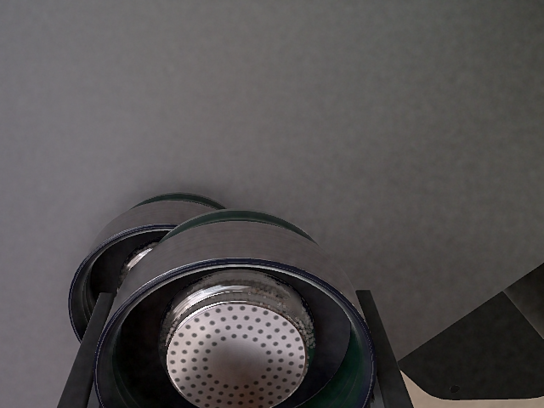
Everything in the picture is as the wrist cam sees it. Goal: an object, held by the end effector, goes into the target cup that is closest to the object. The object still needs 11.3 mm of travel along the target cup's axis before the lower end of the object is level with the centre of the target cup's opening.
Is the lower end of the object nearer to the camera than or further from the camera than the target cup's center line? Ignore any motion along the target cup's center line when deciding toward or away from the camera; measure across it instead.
Nearer
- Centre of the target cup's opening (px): (171, 314)
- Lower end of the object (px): (238, 295)
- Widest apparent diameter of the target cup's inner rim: 193 px
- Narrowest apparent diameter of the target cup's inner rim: 157 px
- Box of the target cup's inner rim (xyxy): [73, 229, 265, 387]
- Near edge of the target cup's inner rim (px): (179, 229)
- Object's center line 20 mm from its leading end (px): (237, 336)
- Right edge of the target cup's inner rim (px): (265, 323)
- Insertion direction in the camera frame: [-0.05, -0.40, 0.91]
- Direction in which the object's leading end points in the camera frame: [-0.06, -0.40, 0.92]
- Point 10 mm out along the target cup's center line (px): (167, 333)
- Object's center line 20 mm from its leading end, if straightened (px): (237, 337)
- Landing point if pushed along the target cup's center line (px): (238, 275)
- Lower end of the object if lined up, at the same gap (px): (166, 335)
